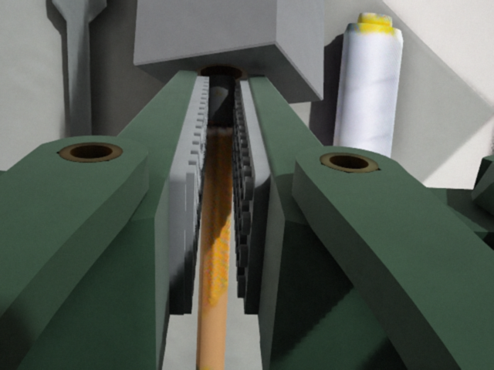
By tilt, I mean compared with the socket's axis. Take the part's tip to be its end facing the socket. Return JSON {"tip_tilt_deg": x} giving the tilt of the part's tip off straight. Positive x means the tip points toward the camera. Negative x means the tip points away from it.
{"tip_tilt_deg": 17}

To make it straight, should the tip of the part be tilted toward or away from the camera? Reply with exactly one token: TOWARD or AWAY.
AWAY

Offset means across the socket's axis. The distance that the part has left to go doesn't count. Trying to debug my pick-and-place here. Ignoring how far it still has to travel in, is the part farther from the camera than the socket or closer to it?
Closer

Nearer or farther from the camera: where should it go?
farther

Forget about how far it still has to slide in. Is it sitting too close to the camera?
Yes
